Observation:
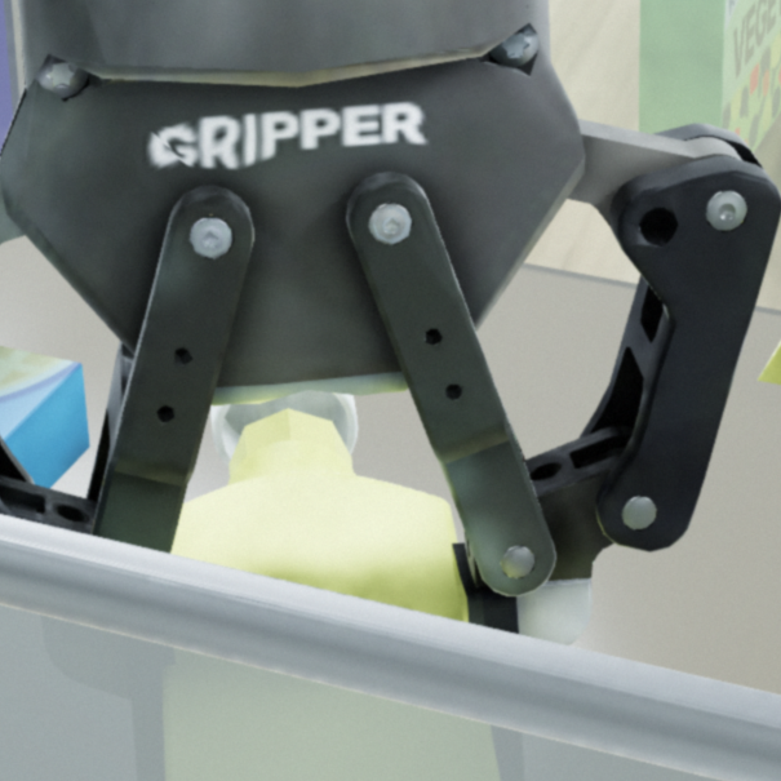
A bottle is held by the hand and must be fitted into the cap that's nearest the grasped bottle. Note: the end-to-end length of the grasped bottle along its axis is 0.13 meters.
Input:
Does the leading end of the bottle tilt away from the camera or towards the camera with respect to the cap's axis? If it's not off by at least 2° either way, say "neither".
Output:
neither

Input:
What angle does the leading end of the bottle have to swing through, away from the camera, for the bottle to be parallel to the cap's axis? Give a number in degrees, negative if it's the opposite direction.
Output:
0

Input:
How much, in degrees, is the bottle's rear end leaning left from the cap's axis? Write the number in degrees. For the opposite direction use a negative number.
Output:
1

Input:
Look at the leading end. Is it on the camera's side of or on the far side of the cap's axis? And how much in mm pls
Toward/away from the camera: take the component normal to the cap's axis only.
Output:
camera's side, 1.6 mm

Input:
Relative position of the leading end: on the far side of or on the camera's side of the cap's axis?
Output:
camera's side
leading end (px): (290, 460)
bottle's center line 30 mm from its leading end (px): (300, 553)
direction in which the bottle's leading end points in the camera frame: [-0.08, -0.53, 0.84]
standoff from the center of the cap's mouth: 12.8 mm
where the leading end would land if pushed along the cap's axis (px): (284, 423)
